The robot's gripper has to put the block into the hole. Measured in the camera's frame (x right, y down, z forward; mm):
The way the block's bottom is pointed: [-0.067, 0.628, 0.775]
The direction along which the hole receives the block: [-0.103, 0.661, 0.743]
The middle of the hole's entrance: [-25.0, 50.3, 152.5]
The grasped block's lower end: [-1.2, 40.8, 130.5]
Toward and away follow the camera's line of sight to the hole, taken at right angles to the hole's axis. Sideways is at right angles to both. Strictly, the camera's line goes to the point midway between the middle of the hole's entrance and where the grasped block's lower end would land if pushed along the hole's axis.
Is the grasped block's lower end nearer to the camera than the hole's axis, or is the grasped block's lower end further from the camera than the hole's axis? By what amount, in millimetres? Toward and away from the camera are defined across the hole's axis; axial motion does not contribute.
nearer, 7.1 mm
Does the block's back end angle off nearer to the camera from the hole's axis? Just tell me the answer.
yes
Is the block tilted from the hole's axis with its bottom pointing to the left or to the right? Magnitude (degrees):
right, 2.0°
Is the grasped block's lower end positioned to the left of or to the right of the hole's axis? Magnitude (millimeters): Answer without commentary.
right, 21.4 mm
